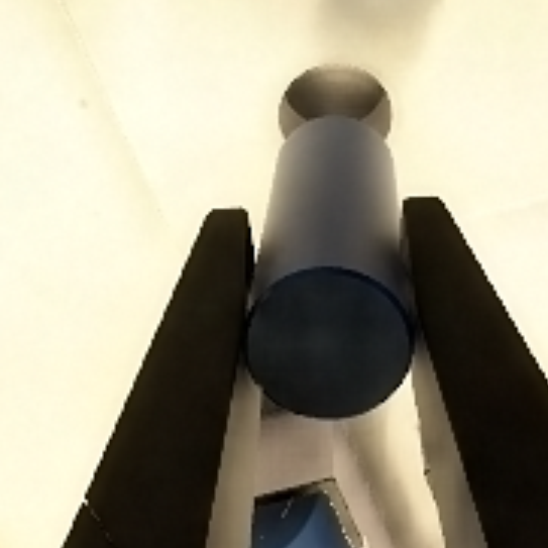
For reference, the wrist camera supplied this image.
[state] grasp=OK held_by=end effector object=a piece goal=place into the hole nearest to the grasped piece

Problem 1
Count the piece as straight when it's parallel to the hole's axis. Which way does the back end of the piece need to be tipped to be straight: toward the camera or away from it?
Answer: The back end needs to be tipped away from the camera.

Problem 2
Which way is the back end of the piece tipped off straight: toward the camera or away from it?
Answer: The back end is tipped toward the camera.
